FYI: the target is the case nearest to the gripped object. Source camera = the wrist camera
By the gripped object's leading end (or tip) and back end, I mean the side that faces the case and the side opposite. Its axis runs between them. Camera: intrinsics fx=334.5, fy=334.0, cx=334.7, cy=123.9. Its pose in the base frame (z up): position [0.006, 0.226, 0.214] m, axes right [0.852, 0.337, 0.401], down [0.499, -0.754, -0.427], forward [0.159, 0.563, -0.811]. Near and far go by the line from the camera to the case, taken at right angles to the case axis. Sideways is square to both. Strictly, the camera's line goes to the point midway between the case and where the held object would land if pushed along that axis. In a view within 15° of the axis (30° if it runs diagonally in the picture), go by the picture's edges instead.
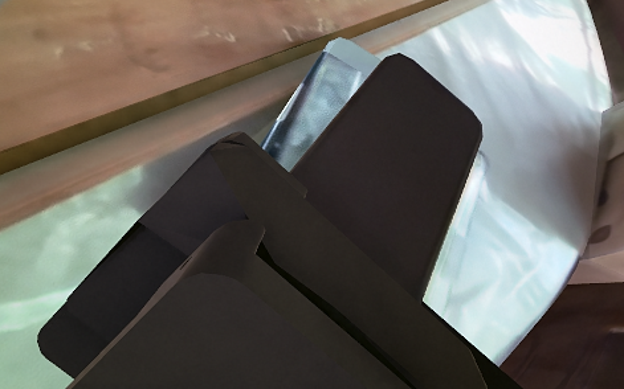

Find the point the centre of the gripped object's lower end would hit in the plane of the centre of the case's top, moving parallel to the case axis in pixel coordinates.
(357, 192)
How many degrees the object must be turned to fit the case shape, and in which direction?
13° counterclockwise
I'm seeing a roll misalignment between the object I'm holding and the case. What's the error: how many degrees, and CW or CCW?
13° CW
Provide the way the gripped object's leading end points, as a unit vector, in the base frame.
[0.00, -0.03, -1.00]
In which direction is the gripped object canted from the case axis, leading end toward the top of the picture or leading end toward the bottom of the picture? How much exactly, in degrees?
down, 1 degree
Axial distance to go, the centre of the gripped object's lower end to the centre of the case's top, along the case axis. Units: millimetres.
28.6 mm
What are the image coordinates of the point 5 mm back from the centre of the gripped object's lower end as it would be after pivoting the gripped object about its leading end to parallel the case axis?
(388, 174)
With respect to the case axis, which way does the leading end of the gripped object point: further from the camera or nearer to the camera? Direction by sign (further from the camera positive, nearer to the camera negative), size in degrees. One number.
-1
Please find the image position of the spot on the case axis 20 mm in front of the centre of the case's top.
(361, 162)
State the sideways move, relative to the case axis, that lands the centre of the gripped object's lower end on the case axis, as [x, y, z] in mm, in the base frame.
[-10.5, 6.5, 0.0]
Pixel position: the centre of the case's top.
(345, 174)
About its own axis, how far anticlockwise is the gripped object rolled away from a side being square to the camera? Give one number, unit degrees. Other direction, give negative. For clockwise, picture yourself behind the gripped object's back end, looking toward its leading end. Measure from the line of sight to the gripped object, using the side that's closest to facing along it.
22
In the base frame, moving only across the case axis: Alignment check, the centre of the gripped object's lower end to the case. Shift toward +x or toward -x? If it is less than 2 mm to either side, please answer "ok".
-x
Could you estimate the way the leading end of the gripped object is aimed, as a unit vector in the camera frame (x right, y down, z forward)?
[-0.41, 0.45, 0.79]
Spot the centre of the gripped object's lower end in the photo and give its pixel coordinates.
(383, 177)
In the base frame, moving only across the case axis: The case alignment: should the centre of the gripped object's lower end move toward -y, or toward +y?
+y
